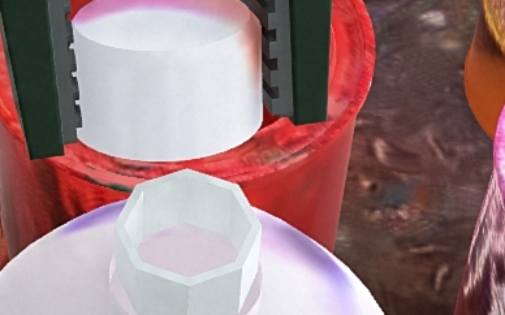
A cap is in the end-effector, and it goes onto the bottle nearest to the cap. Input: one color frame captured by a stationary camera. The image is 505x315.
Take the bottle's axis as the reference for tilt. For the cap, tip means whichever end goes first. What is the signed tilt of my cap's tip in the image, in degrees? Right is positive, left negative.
4°
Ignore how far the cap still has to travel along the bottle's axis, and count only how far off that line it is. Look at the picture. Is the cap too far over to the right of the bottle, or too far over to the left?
left
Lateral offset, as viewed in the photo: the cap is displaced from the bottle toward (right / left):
Left
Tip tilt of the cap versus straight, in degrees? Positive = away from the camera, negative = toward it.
-21°
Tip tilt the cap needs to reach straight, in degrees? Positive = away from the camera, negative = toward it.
+21°
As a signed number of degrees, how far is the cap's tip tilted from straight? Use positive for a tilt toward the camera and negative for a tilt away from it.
+21°
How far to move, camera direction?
5 mm toward the camera.
